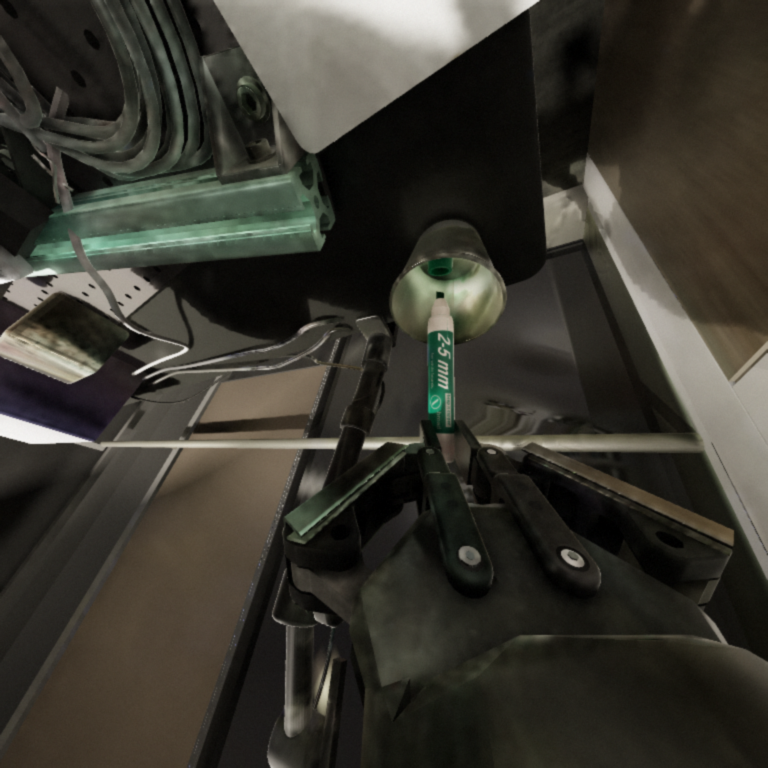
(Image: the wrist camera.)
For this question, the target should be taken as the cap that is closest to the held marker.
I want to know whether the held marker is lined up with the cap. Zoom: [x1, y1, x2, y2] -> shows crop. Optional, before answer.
[380, 230, 480, 330]
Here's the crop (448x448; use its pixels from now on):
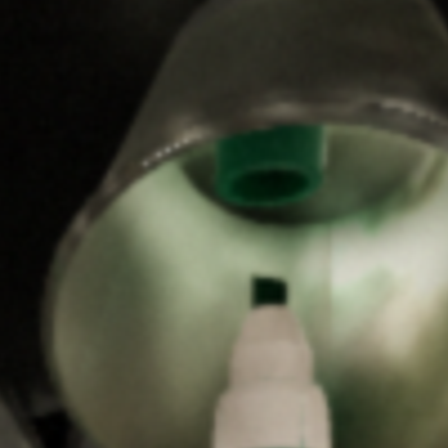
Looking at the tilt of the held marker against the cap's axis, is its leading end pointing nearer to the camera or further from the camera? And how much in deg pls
Further, 9°
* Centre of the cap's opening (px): (268,185)
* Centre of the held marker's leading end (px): (265,275)
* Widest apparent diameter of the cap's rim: 83 px
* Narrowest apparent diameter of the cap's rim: 33 px
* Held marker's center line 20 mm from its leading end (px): (266,400)
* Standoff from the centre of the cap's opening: 14 mm
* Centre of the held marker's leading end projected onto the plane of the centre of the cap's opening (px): (267,185)
